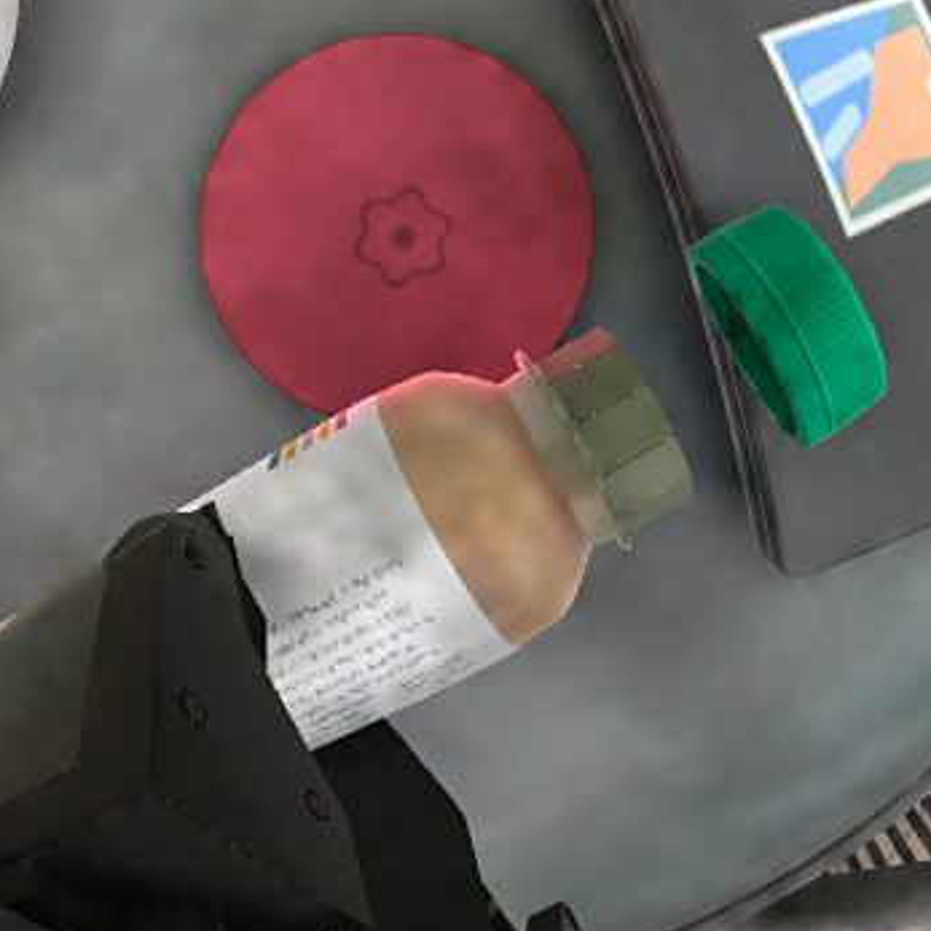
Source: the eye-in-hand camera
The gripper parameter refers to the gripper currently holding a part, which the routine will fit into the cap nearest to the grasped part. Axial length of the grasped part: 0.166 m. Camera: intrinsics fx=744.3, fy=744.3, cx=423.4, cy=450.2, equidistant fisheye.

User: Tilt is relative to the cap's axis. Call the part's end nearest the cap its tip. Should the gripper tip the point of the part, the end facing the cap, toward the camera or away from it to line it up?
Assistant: Toward the camera
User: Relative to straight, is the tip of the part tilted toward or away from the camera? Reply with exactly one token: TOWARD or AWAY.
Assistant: AWAY
